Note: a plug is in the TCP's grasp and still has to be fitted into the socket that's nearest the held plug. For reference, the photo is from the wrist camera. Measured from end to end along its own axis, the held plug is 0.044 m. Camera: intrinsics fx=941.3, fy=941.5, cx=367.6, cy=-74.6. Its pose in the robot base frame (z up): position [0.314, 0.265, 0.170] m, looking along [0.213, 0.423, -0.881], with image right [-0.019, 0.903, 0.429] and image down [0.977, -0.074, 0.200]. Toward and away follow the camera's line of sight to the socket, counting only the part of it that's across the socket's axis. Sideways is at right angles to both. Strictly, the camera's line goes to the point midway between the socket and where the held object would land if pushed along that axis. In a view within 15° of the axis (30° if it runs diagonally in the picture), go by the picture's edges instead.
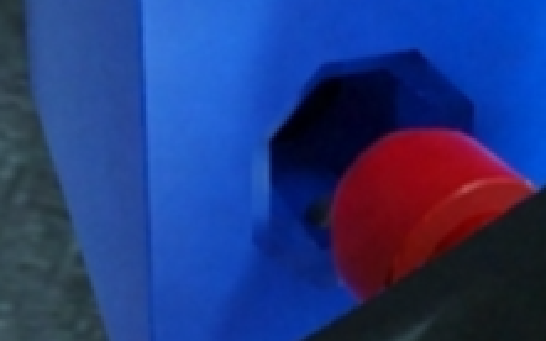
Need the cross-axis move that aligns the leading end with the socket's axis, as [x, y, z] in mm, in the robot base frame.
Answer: [-0.3, -0.4, 0.0]

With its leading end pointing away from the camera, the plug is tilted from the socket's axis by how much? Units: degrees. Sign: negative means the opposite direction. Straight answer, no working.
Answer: -6

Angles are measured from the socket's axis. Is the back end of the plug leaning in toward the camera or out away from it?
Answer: away

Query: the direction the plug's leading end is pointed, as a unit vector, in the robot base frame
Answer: [-0.08, -0.08, -0.99]
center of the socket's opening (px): [367, 170]
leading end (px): [392, 193]
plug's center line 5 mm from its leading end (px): [423, 224]
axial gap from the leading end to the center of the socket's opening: 4.1 mm
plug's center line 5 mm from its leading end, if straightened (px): [420, 220]
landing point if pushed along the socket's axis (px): [372, 172]
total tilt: 6°
